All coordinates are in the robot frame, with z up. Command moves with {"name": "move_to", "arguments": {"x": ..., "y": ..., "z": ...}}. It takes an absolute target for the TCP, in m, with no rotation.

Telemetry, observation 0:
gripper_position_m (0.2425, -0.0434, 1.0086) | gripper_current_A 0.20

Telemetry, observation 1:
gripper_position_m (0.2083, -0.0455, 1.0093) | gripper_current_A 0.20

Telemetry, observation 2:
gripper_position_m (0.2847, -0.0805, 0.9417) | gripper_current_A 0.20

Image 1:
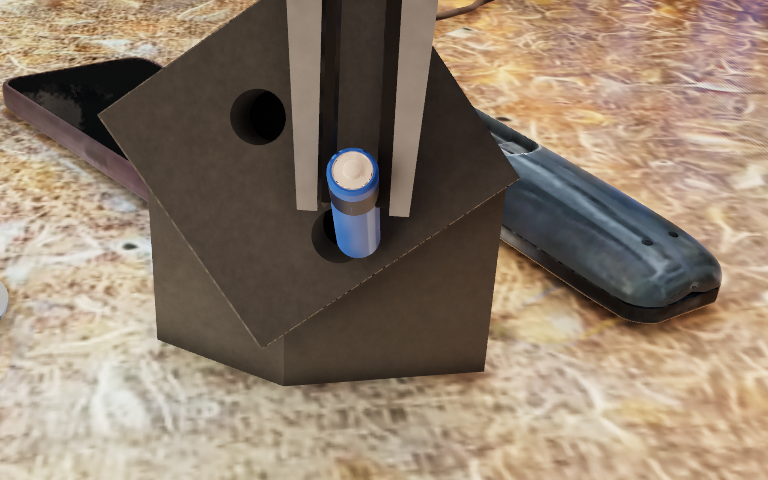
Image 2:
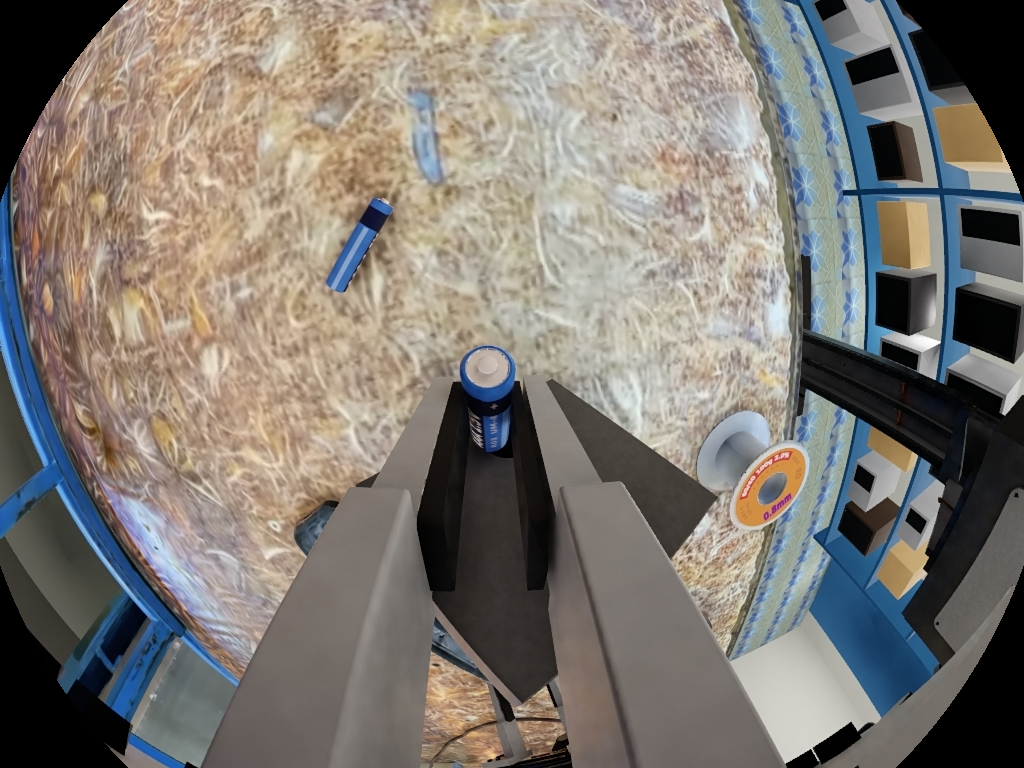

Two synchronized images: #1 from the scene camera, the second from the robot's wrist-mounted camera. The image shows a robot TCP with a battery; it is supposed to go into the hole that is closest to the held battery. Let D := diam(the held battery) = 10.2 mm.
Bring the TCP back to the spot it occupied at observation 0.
{"name": "move_to", "arguments": {"x": 0.2425, "y": -0.0434, "z": 1.0086}}
